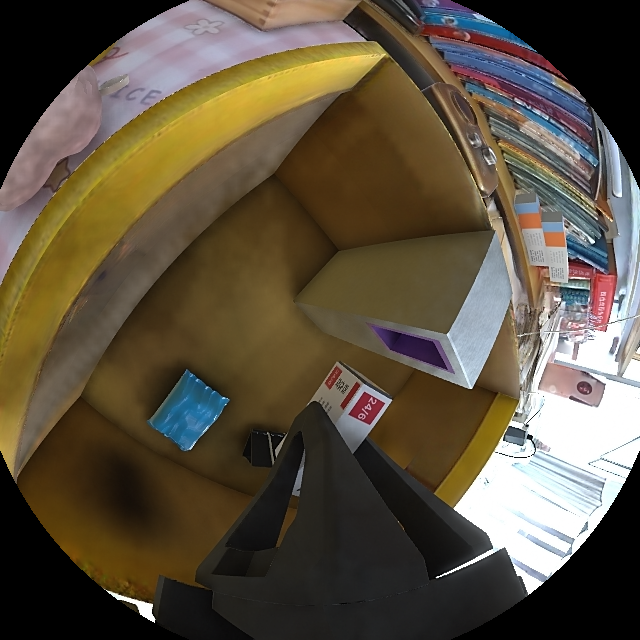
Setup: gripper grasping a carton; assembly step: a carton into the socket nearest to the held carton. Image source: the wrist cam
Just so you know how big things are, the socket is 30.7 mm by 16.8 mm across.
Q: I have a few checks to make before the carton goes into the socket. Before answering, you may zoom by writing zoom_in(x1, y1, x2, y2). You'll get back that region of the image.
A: zoom_in(230, 250, 520, 540)
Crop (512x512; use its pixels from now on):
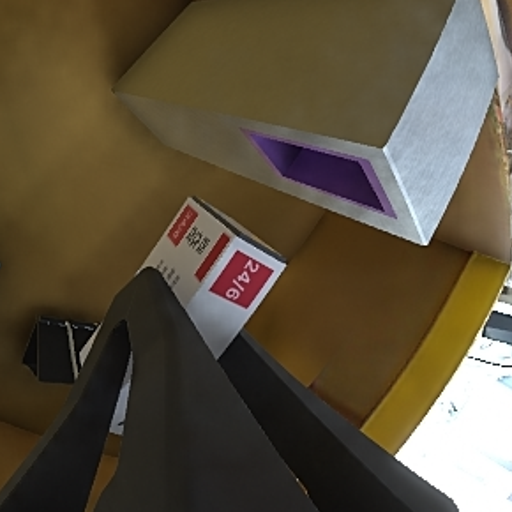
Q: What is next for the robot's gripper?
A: Tilt the carton's rear end 4° to the left and 11° nearer to the camera, pivoting on its leading end. Twist it 12° clockwise, as seen from its rear end. Shift the carton 7 mm to the right and 10 mm nearer to the camera. Then slide it straight in.
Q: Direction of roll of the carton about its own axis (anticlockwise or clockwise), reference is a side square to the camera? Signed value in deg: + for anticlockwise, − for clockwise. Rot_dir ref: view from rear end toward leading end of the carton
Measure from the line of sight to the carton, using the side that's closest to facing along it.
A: -31
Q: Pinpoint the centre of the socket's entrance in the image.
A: (314, 170)
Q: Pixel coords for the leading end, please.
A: (236, 224)
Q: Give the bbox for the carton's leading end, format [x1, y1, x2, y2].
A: [191, 192, 289, 261]
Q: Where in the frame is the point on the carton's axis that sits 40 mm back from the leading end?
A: (139, 358)
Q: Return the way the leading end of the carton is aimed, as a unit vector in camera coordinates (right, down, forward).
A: [0.55, -0.83, 0.05]
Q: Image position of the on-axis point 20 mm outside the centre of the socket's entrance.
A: (258, 248)
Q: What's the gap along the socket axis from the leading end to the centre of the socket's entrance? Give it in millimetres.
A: 17 mm
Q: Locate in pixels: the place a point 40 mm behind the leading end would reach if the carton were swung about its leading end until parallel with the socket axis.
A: (122, 359)
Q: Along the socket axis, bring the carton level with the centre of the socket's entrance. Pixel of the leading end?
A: (280, 165)
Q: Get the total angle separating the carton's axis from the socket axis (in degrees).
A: 11°
